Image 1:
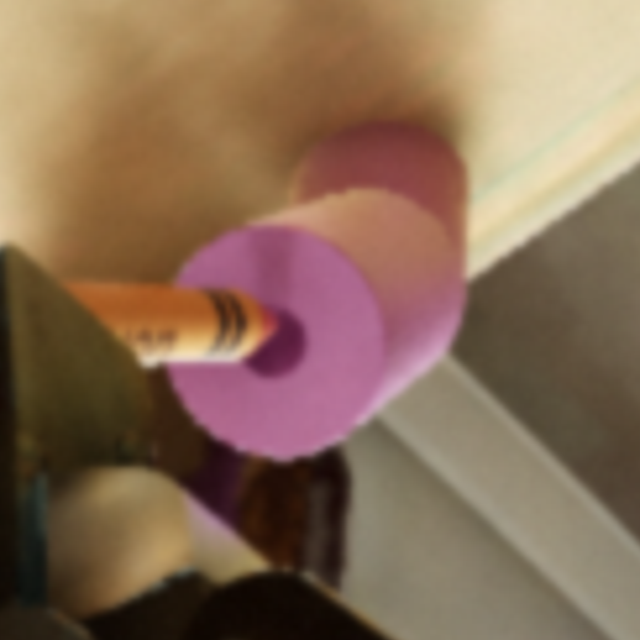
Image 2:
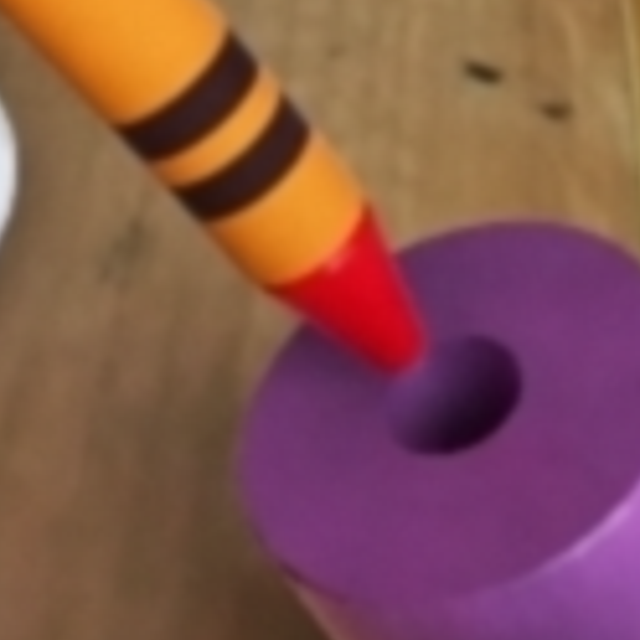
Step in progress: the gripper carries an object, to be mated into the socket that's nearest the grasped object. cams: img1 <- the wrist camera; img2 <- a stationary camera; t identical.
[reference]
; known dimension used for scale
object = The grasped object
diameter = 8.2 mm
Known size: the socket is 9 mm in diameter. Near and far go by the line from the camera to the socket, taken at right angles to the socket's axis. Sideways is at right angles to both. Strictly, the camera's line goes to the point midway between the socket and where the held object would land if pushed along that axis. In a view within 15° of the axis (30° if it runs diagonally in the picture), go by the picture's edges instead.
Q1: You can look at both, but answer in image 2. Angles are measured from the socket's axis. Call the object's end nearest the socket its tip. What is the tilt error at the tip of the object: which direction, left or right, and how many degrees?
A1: Right, 8°
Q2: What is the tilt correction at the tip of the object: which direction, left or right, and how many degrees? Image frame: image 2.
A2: Left, 8°
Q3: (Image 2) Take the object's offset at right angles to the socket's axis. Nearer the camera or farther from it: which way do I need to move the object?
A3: Nearer the camera.
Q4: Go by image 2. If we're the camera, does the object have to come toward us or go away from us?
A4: toward us
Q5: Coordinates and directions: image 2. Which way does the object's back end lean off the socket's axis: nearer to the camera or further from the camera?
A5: Further
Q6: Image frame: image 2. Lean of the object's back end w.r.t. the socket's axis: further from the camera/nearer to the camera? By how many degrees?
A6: 6° further
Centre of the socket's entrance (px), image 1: (272, 342)
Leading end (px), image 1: (264, 323)
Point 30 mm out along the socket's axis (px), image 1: (188, 388)
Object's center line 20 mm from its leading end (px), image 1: (198, 323)
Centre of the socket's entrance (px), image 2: (452, 394)
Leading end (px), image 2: (405, 356)
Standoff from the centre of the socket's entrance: 2.4 mm
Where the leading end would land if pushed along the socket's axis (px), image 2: (419, 381)
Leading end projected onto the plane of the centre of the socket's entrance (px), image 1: (270, 320)
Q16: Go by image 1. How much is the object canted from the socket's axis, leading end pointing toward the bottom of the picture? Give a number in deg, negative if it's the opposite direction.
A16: 10
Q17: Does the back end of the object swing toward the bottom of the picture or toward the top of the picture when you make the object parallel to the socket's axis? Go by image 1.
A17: Down
